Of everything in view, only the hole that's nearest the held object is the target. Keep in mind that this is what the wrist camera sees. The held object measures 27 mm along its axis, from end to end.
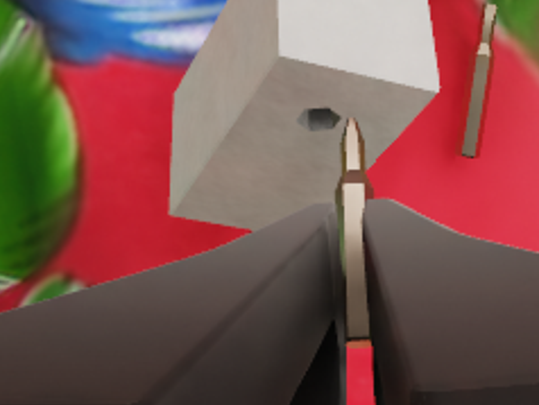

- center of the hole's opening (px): (318, 119)
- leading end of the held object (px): (351, 119)
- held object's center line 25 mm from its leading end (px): (359, 326)
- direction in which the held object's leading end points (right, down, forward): [0.00, -0.87, 0.49]
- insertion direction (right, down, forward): [-0.01, -0.80, 0.60]
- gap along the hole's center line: 5 mm
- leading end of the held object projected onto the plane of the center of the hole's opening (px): (349, 86)
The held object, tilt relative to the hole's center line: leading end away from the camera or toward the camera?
toward
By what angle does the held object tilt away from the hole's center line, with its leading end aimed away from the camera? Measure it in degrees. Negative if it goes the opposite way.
-7
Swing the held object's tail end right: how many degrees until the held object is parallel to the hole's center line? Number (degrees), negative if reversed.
1
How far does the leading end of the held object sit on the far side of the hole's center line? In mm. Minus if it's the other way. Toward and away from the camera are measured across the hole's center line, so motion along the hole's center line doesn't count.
-7
